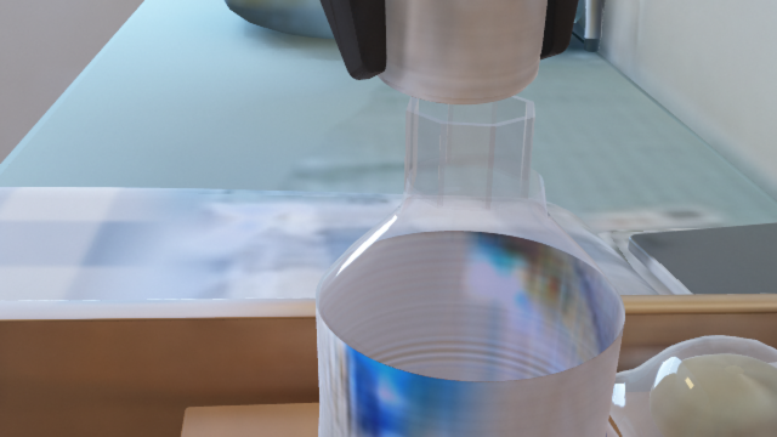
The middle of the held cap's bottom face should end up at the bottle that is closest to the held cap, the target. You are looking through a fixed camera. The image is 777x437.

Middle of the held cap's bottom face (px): [451, 72]
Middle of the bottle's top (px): [471, 105]
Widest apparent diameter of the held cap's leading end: 156 px
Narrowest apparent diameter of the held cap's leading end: 65 px
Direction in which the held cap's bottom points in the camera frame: [-0.05, 0.83, 0.55]
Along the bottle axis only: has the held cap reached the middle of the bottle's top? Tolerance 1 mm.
No
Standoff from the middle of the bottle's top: 6.6 mm
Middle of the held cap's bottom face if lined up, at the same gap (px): [473, 69]
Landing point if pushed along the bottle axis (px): [450, 108]
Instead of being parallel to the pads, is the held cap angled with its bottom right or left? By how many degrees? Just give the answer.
Left, 2°
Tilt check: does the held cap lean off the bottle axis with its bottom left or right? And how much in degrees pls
Left, 3°
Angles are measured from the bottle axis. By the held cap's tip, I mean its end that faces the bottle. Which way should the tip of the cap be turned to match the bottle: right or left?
Right
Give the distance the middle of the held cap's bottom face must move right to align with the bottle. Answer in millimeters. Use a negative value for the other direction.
3.7
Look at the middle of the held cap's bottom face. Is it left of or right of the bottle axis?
Left
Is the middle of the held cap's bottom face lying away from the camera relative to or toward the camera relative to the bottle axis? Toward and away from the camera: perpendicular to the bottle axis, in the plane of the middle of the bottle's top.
Toward
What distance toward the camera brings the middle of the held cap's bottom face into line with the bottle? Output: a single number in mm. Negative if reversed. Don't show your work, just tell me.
-2.1
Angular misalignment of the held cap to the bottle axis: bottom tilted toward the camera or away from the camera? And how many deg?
Away, 9°
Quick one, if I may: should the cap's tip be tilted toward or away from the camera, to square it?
Toward
